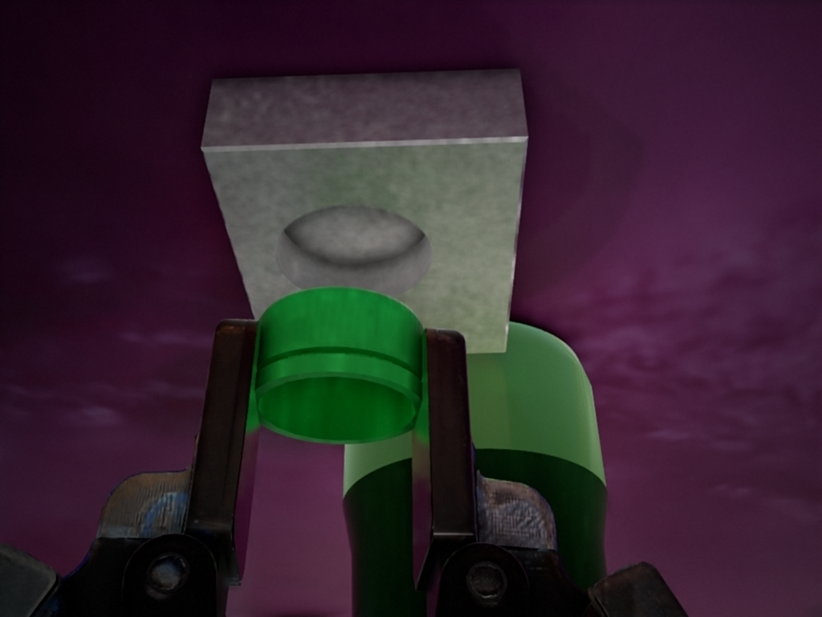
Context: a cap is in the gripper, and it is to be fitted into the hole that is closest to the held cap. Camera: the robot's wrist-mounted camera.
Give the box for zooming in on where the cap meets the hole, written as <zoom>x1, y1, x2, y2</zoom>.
<zoom>100, 40, 500, 440</zoom>
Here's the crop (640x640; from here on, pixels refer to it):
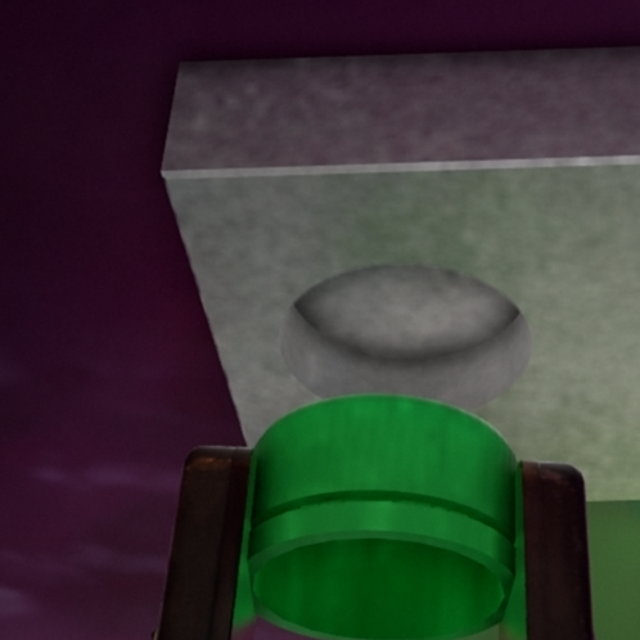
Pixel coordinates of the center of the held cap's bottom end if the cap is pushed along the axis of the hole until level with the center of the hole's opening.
(391, 326)
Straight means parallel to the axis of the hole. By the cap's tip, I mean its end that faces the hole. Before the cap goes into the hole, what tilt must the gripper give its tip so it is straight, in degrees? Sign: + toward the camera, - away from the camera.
-5°
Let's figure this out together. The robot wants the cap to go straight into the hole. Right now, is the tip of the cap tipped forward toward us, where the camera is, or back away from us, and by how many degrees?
Forward toward us, 5 degrees.
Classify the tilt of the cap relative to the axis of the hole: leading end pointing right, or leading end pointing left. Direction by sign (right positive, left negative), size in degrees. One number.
1
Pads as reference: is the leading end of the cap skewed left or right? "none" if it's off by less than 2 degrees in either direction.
none
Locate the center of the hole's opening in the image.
(406, 347)
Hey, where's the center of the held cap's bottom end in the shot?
(386, 455)
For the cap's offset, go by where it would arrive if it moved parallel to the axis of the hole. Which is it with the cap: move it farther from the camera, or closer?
Move it farther from the camera, 3.8 mm.
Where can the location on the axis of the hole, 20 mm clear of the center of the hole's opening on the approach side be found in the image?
(401, 488)
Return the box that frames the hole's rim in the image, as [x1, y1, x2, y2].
[279, 263, 531, 420]
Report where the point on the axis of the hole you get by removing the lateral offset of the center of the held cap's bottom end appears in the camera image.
(402, 474)
